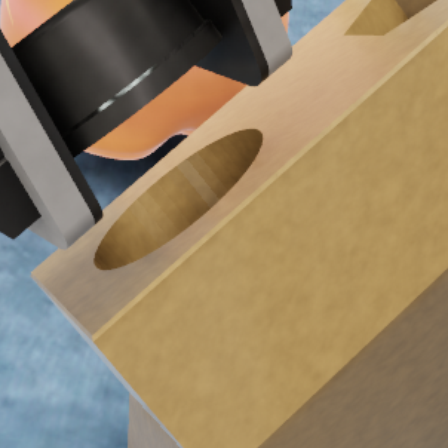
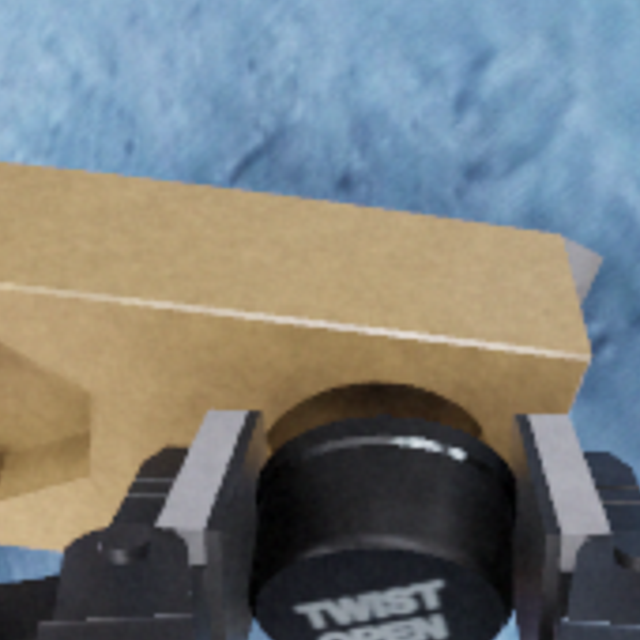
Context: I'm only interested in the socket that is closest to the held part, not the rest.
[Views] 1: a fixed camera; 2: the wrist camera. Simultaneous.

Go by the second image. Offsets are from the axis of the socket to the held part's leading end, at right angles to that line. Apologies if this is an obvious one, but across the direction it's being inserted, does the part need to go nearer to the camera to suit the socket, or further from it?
further

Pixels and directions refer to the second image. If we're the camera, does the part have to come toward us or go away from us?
away from us

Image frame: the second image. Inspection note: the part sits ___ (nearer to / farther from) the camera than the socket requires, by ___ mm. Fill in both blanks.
Nearer to, 13.7 mm

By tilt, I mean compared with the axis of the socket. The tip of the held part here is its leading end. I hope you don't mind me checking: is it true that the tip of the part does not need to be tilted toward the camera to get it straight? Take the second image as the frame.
Yes

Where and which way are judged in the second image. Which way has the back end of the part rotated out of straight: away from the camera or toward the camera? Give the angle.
Away from the camera, 6°

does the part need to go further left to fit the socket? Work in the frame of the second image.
yes

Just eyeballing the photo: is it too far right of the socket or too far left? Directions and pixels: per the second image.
It's too far right.

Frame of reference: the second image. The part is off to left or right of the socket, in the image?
Right

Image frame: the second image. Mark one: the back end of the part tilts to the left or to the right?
left
